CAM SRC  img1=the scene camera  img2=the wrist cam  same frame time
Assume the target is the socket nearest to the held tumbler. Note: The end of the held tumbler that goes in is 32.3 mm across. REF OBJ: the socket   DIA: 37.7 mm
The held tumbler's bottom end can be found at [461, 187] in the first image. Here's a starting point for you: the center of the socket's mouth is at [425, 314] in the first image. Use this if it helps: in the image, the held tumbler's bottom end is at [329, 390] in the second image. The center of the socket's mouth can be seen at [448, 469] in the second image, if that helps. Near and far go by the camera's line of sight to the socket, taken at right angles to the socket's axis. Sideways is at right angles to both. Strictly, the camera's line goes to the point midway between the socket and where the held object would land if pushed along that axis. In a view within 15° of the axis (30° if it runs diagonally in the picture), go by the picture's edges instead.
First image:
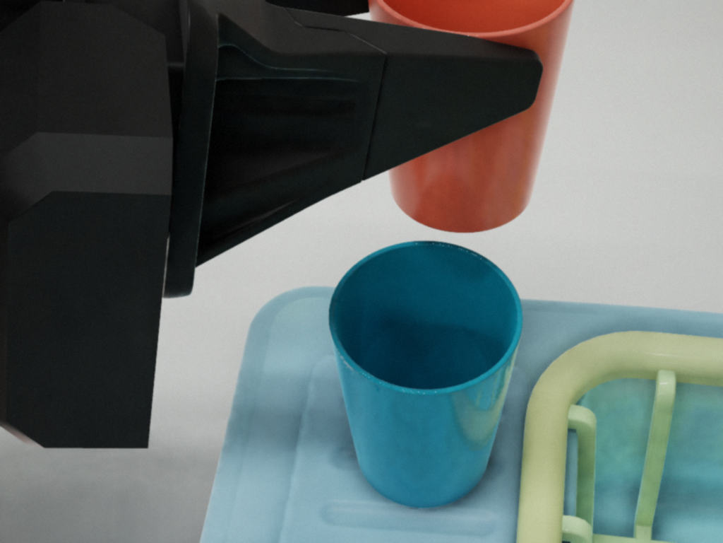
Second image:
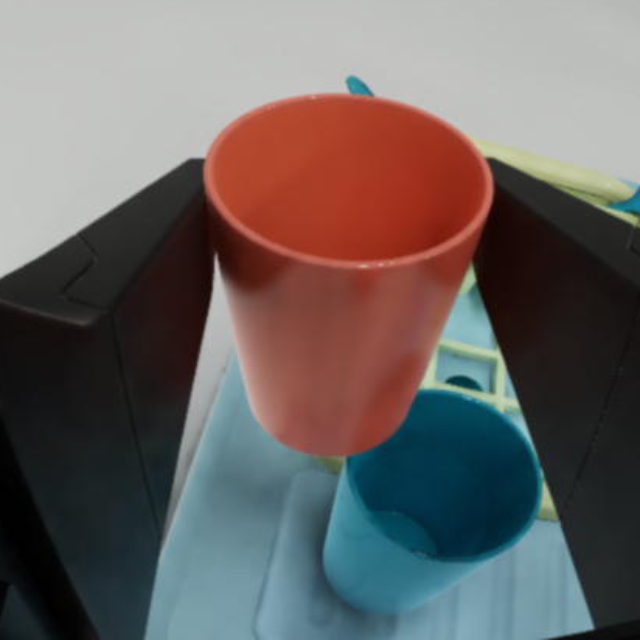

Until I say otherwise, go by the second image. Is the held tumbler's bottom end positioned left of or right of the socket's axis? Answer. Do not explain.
Left
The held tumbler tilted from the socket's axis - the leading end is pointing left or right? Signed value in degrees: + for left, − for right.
-8
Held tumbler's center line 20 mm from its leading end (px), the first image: [464, 113]
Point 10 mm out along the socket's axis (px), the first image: [426, 283]
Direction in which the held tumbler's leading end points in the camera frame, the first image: [0.00, 0.74, 0.68]
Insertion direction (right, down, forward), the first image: [0.02, 0.64, 0.77]
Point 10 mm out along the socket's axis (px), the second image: [464, 445]
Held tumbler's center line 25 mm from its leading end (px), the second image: [337, 302]
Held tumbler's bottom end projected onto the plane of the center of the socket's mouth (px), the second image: [319, 418]
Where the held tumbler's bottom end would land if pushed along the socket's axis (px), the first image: [459, 219]
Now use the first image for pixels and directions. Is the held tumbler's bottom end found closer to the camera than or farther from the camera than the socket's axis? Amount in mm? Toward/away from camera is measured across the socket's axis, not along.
26.8 mm farther
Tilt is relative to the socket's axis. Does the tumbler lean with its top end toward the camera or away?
away
